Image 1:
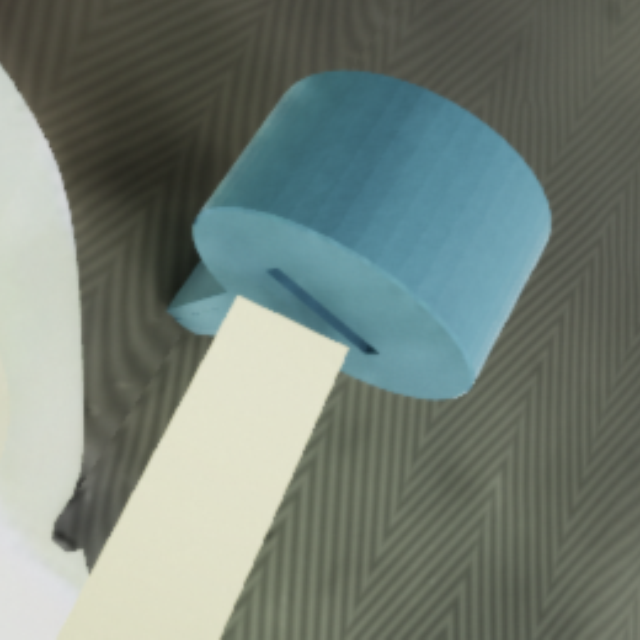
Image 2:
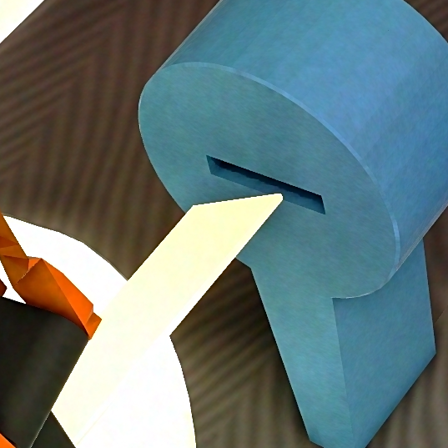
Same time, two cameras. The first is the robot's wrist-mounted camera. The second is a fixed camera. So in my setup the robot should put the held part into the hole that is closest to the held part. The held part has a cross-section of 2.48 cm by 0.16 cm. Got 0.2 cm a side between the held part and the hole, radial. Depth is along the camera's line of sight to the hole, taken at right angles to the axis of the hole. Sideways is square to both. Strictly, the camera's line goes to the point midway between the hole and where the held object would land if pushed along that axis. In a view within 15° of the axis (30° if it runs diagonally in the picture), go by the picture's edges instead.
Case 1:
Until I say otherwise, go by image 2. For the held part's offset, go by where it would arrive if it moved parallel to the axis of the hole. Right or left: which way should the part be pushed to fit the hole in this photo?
It should be pushed to the right.
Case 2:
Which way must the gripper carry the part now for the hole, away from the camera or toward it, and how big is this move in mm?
Toward the camera, 4 mm.
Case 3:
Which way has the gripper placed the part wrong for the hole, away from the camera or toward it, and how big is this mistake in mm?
Away from the camera, 4 mm.
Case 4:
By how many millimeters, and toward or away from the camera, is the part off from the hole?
4 mm away from the camera.
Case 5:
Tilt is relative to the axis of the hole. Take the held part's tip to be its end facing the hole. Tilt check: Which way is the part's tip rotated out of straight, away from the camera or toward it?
The tip is rotated 7° away from the camera.
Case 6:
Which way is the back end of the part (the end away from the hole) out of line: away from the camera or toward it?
Toward it
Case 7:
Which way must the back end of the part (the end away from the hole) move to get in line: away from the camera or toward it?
Away from the camera
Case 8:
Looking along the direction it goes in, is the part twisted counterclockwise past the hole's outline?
Yes.
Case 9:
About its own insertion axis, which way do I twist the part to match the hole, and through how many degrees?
Clockwise, through 26 degrees.
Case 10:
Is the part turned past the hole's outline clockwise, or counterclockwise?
counterclockwise
